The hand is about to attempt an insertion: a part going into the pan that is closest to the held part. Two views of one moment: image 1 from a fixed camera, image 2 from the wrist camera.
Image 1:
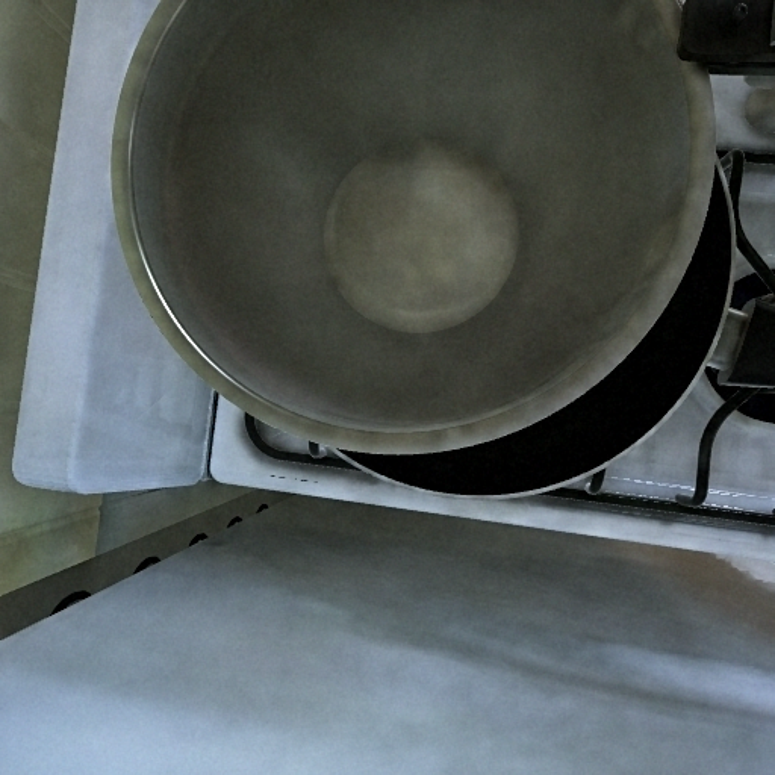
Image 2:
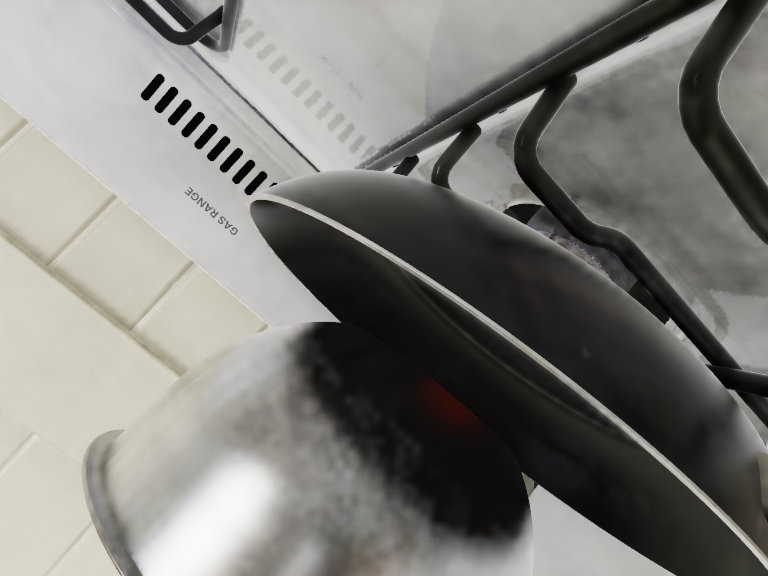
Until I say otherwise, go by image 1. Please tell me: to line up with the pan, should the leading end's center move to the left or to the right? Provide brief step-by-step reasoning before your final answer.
Leading end at [419, 236], pan at [475, 251]
Gap along the axis ≈ 5.3 mm
Pushed straight in, it lands at [420, 238]
Its miss has a component of 55.6 px to the left
Scale that way ≈ 1.86 px/mm
Offset = 55.6 / 1.86 = 29.9 mm
Final answer: right

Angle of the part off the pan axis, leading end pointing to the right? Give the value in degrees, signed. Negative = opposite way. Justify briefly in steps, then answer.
Leading end at [419, 236]
50 mm back along its center line: [411, 206]
If it were straight, that would be at [413, 206]
The difference has a component of 2.0 px to the left
At about 2.19 px/mm, that's 2.0 / 2.19 = 0.9 mm
Its back end leans asin(0.9 / 50) = 1° that way, so its leading end points to the right
Final answer: 1

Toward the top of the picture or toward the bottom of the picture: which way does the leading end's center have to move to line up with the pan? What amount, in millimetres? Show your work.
Leading end at [419, 236], pan at [475, 251]
Gap along the axis ≈ 5.3 mm
Pushed straight in, it lands at [420, 238]
Its miss has a component of 14.2 px toward the top of the picture
Scale that way ≈ 1.84 px/mm
Offset = 14.2 / 1.84 = 7.7 mm
Final answer: 7.7 mm down
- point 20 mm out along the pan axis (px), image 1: [476, 241]
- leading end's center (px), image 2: [430, 390]
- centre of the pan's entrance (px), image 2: [469, 400]
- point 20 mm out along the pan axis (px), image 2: [443, 435]
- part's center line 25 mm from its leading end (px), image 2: [399, 429]
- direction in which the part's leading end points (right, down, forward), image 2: [0.63, -0.75, 0.17]
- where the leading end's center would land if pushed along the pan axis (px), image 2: [436, 382]

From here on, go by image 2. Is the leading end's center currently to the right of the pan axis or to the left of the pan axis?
left

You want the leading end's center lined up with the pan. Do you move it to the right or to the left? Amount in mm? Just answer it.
17.8 mm right
